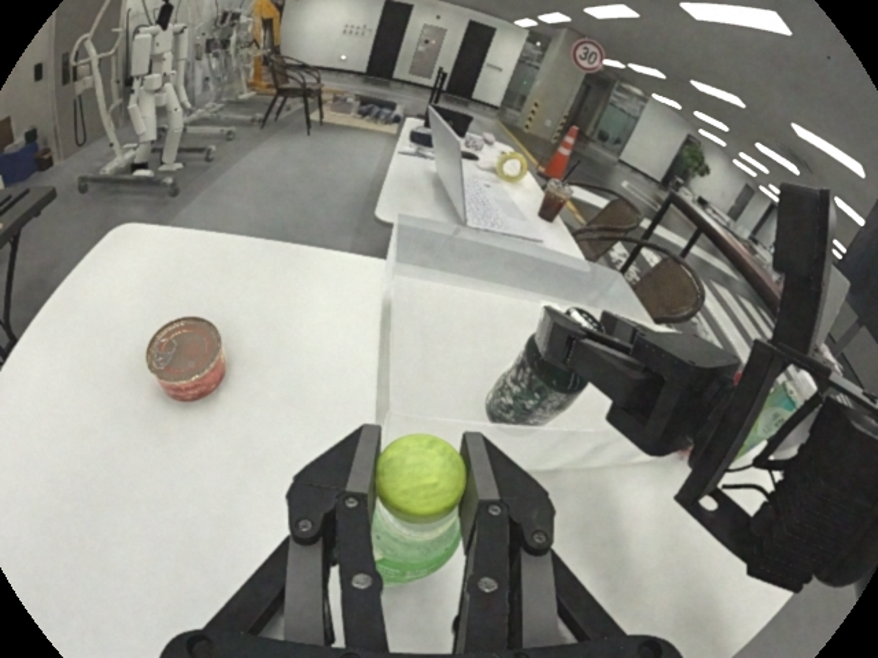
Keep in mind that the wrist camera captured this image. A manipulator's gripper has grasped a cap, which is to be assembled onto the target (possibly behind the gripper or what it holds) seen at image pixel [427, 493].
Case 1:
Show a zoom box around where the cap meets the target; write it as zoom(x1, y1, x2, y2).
zoom(320, 370, 490, 540)
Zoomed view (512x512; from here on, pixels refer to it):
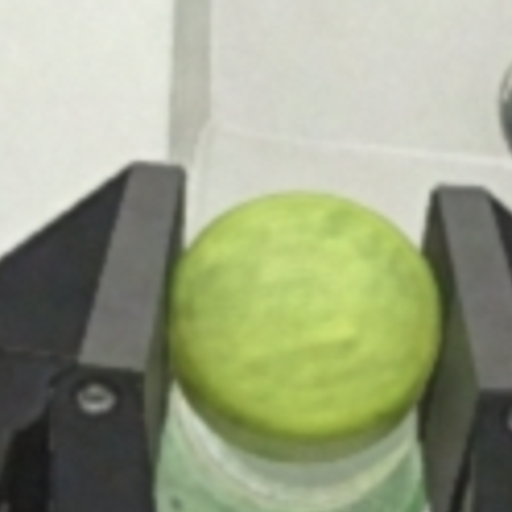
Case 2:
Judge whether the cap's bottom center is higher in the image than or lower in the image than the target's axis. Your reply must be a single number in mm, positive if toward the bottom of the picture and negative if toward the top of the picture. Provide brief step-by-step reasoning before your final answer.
Bottom at x=300, y=340, target at x=324, y=370
Gap along the axis ≈ 3.5 mm
Pushed straight on, it lands at x=293, y=349
Its miss has a component of 18.0 px toward the top of the picture
Scale that way ≈ 7.71 px/mm
Offset = 18.0 / 7.71 = 2.3 mm
=> -2.3
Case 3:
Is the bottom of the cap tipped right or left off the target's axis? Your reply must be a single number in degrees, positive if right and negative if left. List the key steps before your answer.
Bottom at x=300, y=340
10 mm back along its center line: x=305, y=310
If it were straight, that would be at x=321, y=312
The difference has a component of 16.2 px left
At about 9.03 px/mm, that's 16.2 / 9.03 = 1.8 mm
Its tail end leans asin(1.8 / 10) = 10° that way, so its bottom points right
=> 10
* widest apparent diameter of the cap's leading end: 264 px
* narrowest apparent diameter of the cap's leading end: 239 px
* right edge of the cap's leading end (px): x=431, y=344
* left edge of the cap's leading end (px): x=167, y=331
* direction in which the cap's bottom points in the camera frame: [-0.10, 0.71, 0.70]
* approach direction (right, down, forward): [-0.28, 0.68, 0.68]
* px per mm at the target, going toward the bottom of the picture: 7.7
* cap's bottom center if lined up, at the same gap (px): x=332, y=362
